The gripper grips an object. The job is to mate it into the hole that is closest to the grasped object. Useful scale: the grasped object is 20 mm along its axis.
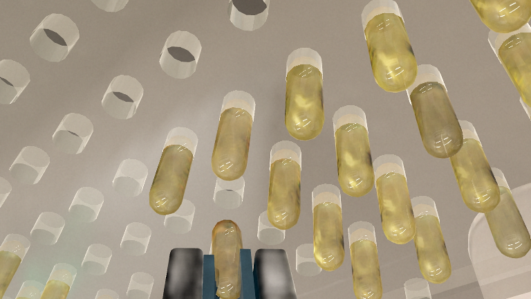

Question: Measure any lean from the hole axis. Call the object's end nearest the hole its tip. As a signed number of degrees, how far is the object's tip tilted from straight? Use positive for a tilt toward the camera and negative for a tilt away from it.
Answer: -12°

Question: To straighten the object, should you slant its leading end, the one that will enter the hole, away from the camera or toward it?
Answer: toward

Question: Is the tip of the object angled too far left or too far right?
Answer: Too far left

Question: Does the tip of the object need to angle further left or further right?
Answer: Further right

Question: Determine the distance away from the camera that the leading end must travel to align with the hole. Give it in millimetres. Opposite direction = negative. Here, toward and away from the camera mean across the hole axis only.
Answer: -2.0

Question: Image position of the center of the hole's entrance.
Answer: (227, 199)

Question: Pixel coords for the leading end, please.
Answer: (225, 224)

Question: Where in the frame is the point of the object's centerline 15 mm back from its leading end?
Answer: (229, 277)

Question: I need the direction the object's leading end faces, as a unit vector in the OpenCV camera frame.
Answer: [-0.11, -0.52, 0.85]

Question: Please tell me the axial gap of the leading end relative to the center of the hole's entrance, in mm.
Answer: 5.2 mm

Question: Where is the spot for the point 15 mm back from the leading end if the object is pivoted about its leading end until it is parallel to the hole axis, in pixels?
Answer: (216, 287)

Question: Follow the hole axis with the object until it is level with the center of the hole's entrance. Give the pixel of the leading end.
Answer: (228, 205)

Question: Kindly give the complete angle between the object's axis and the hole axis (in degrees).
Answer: 14°
